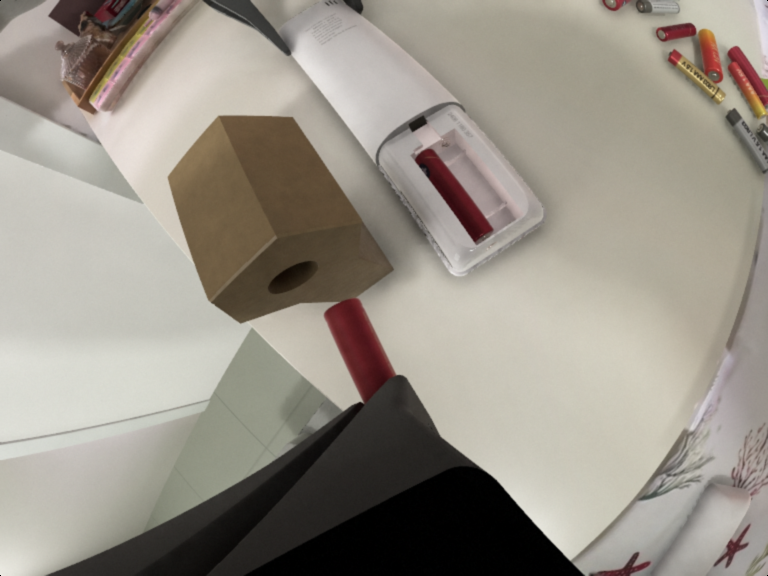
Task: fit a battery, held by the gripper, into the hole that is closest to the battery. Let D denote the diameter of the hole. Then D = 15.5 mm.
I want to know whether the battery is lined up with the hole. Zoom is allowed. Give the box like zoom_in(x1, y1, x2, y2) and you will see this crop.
zoom_in(220, 210, 440, 430)
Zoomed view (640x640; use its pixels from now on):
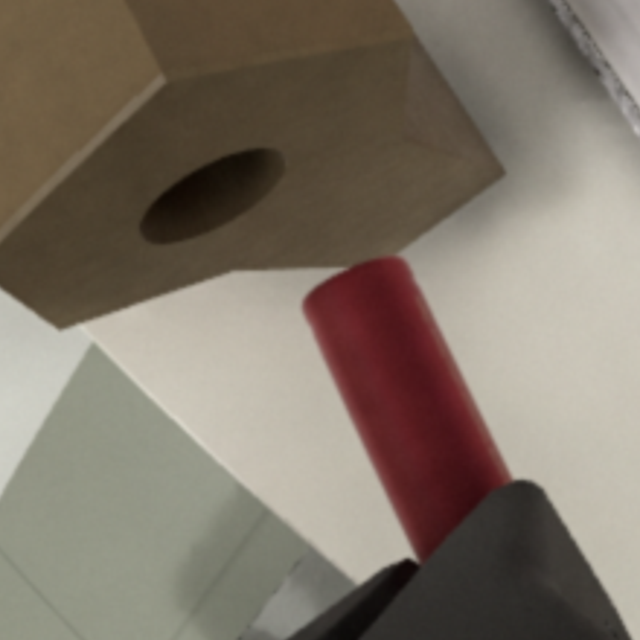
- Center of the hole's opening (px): (214, 197)
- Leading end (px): (350, 277)
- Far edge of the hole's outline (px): (230, 221)
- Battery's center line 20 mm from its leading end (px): (450, 488)
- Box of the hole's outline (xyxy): [139, 148, 287, 243]
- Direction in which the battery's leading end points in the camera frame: [-0.43, -0.87, 0.22]
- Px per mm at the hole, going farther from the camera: 4.0
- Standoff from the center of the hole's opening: 14 mm
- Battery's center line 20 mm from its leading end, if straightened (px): (471, 477)
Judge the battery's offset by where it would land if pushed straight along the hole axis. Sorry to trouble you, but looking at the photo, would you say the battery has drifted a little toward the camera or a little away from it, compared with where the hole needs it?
toward
